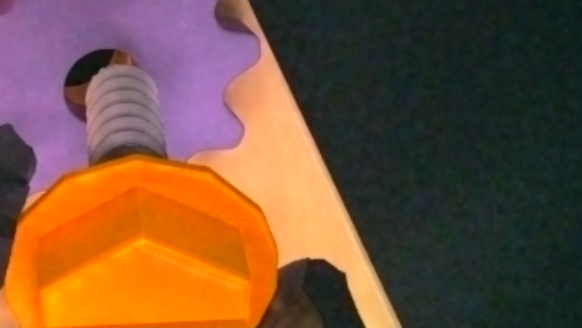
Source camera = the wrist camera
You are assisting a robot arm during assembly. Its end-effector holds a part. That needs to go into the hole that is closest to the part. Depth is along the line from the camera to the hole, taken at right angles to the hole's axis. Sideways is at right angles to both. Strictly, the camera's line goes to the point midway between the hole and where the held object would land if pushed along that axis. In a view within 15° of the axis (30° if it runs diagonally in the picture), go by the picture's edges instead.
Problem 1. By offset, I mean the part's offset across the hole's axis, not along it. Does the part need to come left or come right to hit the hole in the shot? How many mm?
Left, 2 mm
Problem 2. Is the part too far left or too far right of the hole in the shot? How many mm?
Right, 2 mm
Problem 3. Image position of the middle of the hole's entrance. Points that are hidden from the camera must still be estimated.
[104, 87]
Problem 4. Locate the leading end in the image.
[121, 92]
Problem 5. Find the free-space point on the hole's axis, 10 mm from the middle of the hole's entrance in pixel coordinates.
[118, 111]
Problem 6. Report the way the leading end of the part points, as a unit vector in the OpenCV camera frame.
[0.03, -0.54, 0.84]
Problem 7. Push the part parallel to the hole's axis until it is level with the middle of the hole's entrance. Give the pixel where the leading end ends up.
[115, 82]
